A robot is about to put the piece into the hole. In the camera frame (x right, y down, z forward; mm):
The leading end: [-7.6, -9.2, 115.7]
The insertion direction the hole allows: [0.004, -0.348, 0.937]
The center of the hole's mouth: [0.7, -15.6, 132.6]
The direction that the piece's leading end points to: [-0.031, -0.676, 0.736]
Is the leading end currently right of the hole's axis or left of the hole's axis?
left

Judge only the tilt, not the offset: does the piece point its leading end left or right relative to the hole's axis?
left

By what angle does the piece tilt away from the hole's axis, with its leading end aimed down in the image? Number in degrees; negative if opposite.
-22
